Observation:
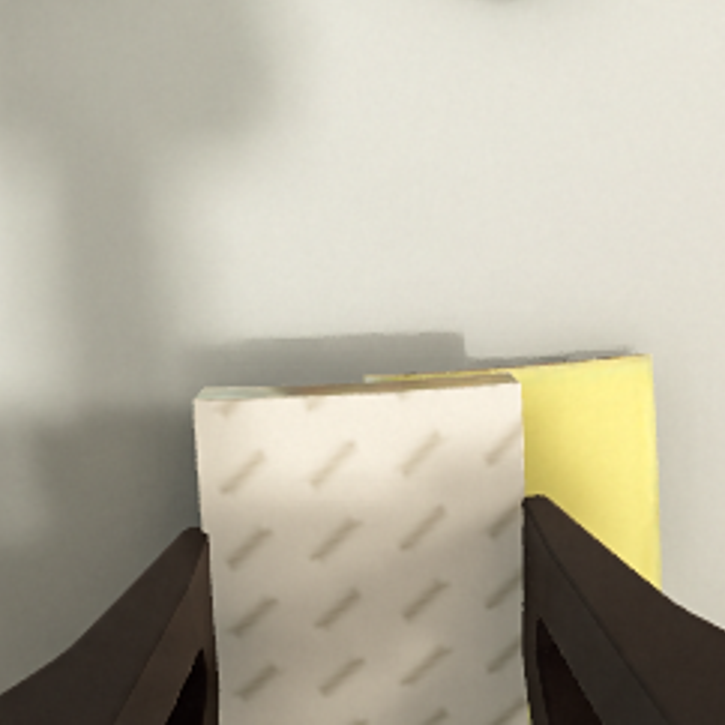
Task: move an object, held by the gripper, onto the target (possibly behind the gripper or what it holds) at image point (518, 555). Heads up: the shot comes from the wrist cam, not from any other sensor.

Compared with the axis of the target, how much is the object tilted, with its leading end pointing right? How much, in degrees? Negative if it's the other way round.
0

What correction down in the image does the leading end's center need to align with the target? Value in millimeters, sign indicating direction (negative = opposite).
-0.3

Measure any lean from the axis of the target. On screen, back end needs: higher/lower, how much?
Higher, 7°

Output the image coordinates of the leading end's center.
[367, 577]

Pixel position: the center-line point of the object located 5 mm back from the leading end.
[367, 593]

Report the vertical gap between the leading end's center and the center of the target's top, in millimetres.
7.7 mm

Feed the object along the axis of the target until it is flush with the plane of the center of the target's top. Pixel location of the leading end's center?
[366, 563]

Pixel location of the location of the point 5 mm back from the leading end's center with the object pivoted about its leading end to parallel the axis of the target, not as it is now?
[367, 588]
